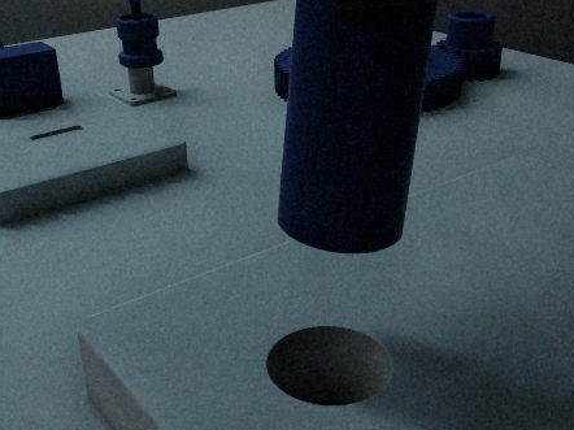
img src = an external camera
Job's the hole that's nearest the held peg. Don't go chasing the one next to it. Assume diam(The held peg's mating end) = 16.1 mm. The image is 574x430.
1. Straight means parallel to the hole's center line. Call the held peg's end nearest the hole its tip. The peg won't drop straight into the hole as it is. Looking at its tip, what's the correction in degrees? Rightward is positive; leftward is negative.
+5°
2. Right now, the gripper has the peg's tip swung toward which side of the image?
Left
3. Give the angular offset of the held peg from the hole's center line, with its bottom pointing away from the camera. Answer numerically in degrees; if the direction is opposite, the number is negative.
-4
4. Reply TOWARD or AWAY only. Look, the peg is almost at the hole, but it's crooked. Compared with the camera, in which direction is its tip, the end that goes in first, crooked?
TOWARD
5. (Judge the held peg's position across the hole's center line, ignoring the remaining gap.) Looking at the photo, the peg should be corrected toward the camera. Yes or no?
Yes
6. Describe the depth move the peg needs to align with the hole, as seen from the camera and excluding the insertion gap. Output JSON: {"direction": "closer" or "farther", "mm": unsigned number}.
{"direction": "closer", "mm": 3.3}
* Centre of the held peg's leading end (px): (339, 227)
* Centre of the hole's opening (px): (329, 362)
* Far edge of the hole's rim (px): (330, 325)
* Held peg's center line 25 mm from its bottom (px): (362, 32)
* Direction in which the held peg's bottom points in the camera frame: [-0.08, 0.93, 0.36]
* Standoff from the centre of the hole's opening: 18.9 mm
